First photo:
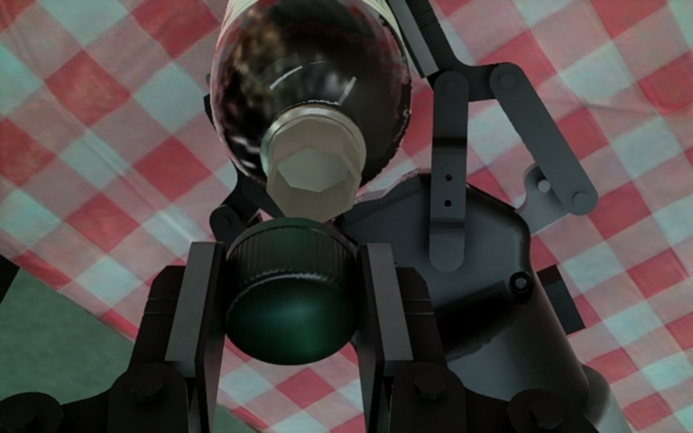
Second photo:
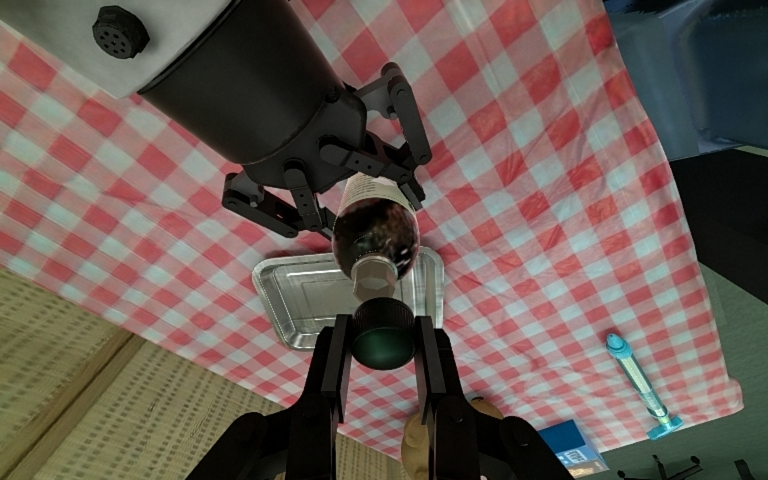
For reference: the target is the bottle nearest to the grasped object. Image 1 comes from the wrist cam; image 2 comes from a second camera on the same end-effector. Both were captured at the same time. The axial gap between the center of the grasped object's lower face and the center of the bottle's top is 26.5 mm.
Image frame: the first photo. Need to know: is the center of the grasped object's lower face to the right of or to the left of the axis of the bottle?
Left
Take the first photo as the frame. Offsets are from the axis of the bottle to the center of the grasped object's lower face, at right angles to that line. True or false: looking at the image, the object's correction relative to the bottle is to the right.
True
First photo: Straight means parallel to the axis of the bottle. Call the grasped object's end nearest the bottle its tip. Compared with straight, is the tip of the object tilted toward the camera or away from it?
The tip is tilted 3° toward the camera.
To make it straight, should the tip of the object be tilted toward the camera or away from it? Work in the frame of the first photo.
The tip should be tilted 3° away from the camera.
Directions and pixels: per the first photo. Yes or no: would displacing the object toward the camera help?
Yes
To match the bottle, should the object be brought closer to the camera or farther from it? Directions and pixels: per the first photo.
Closer
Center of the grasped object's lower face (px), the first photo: [291, 267]
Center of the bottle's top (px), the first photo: [313, 184]
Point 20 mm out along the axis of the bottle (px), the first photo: [314, 230]
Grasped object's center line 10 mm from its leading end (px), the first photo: [290, 298]
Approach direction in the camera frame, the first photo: [-0.05, -0.56, 0.82]
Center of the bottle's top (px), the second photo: [374, 291]
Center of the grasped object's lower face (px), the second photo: [383, 320]
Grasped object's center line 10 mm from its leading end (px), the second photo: [383, 336]
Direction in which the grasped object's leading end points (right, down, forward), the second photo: [0.00, -0.49, 0.87]
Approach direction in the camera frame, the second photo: [-0.01, -0.53, 0.85]
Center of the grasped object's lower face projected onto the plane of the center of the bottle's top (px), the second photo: [383, 283]
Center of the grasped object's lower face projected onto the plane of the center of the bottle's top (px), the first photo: [292, 204]
